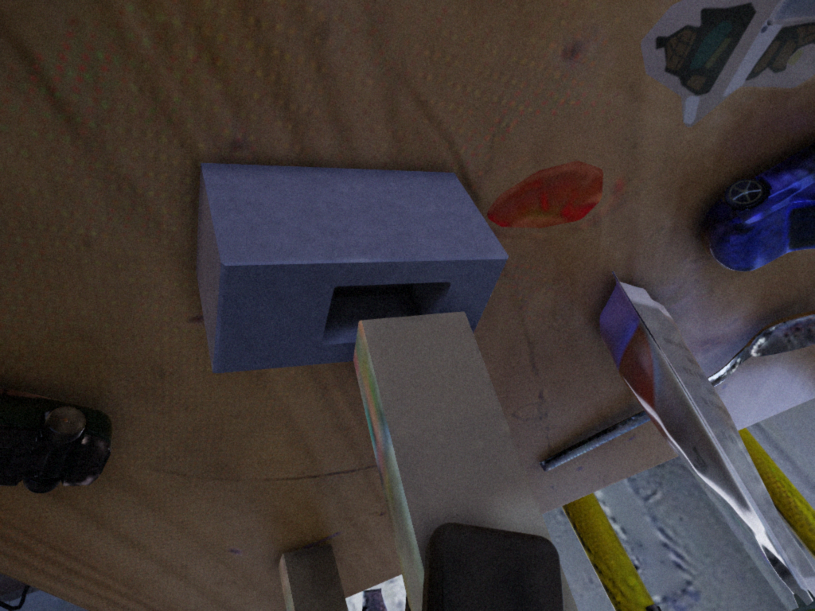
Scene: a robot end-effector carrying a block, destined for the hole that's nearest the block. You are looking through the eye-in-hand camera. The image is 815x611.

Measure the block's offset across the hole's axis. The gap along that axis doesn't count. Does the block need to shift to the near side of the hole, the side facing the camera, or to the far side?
near
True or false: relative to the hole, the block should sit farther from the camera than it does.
False
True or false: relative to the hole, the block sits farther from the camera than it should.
True
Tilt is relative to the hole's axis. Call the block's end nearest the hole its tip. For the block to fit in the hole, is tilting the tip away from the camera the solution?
Yes
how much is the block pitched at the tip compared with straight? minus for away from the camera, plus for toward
+2°
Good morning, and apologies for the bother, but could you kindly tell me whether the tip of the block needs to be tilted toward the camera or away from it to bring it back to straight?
Away
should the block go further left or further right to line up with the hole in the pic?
further left
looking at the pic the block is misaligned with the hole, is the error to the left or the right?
to the right
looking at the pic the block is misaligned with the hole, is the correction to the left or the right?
to the left
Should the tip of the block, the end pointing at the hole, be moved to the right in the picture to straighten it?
No
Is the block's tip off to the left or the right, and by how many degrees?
The right, 6°
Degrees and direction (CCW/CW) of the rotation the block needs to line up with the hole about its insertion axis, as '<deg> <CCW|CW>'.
7 CW
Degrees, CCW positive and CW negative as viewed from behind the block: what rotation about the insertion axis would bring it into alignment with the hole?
-7°
